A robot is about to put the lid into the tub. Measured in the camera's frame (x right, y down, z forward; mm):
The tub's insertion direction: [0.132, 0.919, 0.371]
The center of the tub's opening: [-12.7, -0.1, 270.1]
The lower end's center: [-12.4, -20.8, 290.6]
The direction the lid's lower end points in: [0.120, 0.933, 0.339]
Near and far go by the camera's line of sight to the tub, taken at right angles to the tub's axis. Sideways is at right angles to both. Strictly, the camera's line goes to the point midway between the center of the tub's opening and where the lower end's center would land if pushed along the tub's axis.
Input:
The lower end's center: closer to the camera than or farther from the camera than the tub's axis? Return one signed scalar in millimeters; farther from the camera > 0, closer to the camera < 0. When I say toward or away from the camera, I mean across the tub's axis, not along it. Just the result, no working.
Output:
26.5
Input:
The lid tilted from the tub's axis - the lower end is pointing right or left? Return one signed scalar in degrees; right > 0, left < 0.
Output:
-1
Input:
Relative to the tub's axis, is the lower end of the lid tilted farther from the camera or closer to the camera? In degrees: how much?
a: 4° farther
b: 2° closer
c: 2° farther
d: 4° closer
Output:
b
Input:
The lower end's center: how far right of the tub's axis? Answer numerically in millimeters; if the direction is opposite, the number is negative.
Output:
4.4
